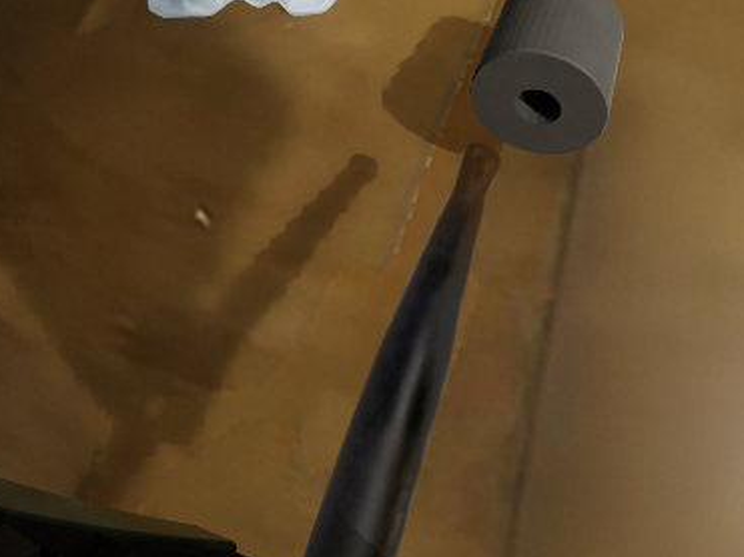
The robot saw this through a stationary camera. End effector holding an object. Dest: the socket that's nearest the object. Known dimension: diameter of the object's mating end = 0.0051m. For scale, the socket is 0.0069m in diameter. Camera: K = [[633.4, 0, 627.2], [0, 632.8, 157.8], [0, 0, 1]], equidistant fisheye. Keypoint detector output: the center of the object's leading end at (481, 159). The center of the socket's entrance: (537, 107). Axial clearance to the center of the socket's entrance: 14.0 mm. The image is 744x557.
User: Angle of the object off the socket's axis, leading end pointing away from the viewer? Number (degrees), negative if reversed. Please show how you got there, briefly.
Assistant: If it were straight, the object would be seen about 52° from end-on
It's seen about 42° from end-on
Its tail end leans 52 - 42 = 10° toward the viewer, so its leading end points away from the viewer
Final answer: 10

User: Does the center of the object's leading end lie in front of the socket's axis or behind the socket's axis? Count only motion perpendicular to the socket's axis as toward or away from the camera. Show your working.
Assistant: Leading end at (481, 159), socket at (537, 107)
Gap along the axis ≈ 14.0 mm
Pushed straight in, it lands at (507, 85)
Its miss has a component of 11.5 px toward the viewer
Scale that way ≈ 4.9 px/mm
Offset = 11.5 / 4.9 = 2.3 mm
Final answer: In front

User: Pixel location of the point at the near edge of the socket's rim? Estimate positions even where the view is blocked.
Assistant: (543, 90)

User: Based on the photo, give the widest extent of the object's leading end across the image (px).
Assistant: 40 px

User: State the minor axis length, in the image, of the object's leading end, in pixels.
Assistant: 30 px

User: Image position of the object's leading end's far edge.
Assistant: (477, 173)

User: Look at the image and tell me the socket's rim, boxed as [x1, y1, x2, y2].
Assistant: [514, 89, 560, 124]

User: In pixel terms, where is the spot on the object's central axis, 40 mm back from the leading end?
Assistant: (379, 446)

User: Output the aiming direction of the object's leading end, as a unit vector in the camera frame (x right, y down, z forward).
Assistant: [0.07, -0.62, 0.78]

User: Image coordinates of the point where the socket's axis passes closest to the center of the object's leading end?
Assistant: (516, 181)
